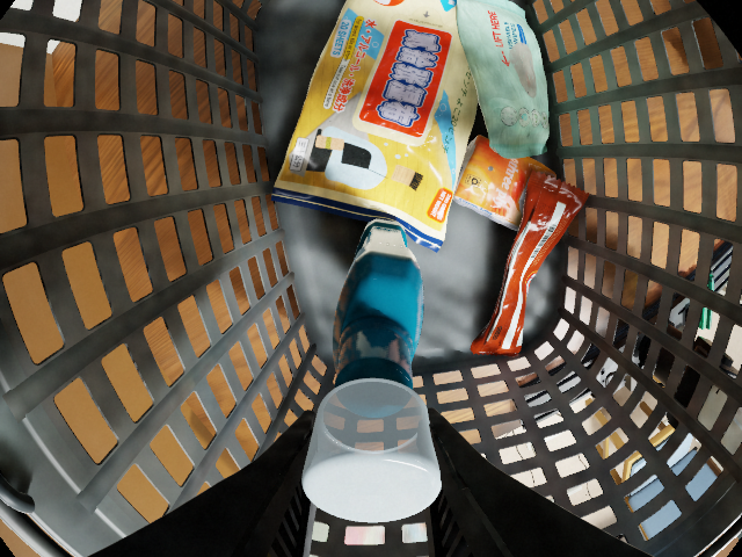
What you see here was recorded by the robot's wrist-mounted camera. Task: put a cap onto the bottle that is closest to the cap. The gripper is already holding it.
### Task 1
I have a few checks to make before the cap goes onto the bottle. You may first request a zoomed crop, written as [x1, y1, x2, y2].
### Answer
[210, 317, 450, 557]
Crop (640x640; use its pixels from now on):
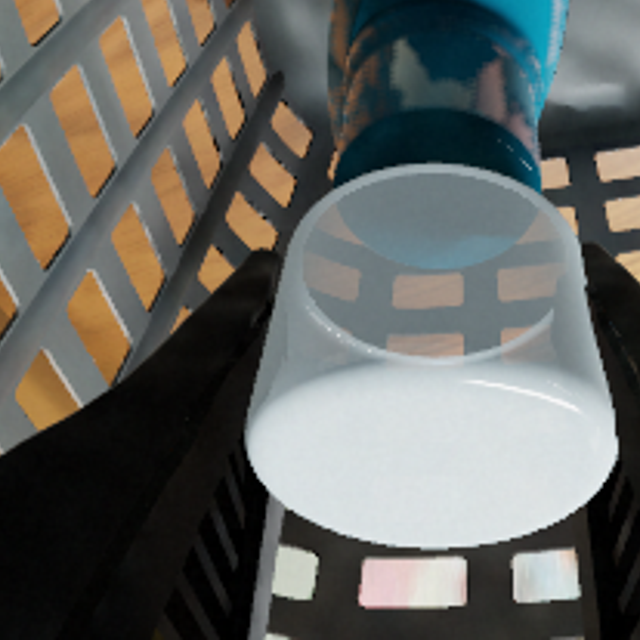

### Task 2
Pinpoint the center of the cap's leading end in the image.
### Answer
(434, 275)

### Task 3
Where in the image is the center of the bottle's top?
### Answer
(437, 200)

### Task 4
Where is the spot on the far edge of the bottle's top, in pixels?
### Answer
(434, 274)

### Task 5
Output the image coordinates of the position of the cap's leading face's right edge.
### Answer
(581, 275)

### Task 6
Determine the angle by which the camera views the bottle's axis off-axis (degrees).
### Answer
39.3

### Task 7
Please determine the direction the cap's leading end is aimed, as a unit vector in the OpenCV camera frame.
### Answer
[0.02, -0.32, 0.95]

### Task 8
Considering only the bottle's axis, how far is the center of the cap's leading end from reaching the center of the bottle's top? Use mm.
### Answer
11.7 mm

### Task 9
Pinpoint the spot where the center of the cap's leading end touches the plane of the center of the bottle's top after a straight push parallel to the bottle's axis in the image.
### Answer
(437, 209)

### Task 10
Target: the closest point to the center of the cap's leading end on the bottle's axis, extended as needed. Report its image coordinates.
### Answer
(434, 265)

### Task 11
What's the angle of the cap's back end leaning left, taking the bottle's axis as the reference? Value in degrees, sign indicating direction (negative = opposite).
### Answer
-1.1

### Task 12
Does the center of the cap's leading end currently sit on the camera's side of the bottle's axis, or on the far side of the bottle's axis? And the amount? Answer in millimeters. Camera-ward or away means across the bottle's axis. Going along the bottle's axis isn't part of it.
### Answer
1.5 mm to the far side

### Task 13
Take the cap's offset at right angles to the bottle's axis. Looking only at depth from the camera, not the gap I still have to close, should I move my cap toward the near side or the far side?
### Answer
Toward the near side.
